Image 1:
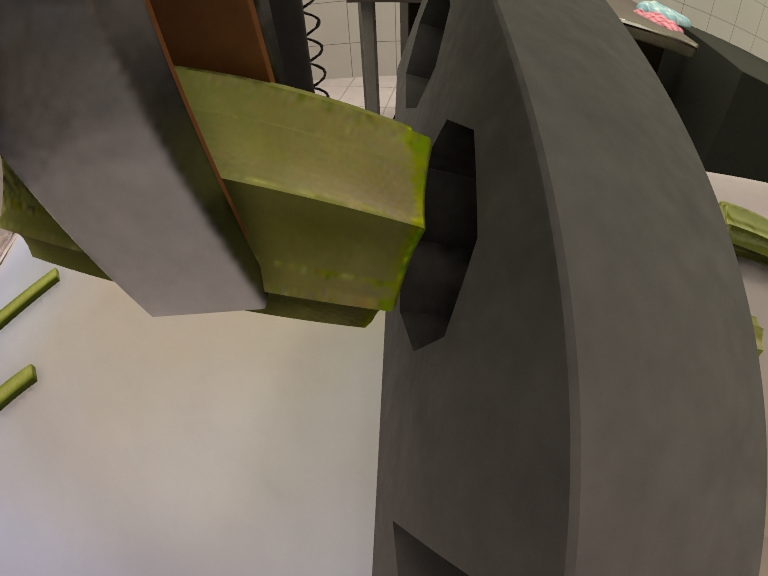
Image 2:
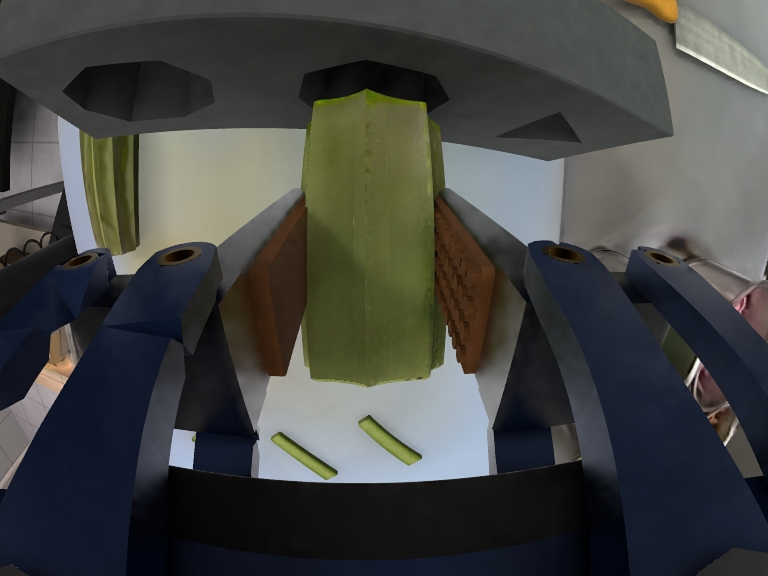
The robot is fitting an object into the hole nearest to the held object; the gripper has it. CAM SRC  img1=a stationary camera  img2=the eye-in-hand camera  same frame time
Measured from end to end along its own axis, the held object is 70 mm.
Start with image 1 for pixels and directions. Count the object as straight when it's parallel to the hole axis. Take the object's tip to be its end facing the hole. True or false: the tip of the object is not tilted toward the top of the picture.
True

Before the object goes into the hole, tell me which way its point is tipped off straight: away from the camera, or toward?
Away

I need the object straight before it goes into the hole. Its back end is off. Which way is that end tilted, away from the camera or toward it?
Toward the camera.

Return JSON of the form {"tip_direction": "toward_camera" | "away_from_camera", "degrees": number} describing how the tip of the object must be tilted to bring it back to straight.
{"tip_direction": "toward_camera", "degrees": 5}
